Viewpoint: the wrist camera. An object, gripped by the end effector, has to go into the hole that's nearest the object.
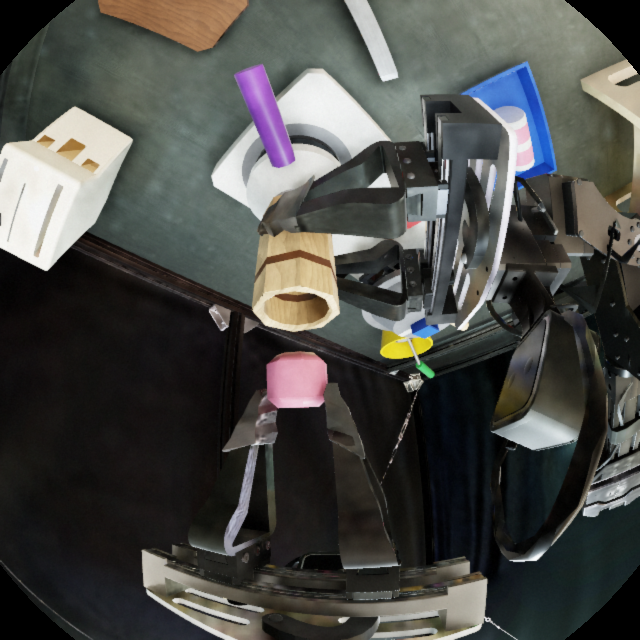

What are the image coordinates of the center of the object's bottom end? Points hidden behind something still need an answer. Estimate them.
(296, 355)
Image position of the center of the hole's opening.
(296, 312)
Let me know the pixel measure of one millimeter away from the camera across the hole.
1.0
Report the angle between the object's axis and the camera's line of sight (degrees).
79.3°
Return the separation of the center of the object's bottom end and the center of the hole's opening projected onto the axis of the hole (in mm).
22.6 mm
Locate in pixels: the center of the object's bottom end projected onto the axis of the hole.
(296, 353)
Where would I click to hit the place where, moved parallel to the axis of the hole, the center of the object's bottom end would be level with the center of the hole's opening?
(296, 315)
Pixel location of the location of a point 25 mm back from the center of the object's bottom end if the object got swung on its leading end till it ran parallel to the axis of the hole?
(297, 406)
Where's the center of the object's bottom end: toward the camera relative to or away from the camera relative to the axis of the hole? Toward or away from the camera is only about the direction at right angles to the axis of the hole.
away
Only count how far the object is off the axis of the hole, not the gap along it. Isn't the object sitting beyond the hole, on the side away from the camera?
Yes
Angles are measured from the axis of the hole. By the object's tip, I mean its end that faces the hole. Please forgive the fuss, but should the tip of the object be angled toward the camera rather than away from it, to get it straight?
No
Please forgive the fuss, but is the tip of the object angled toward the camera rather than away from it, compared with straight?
Yes
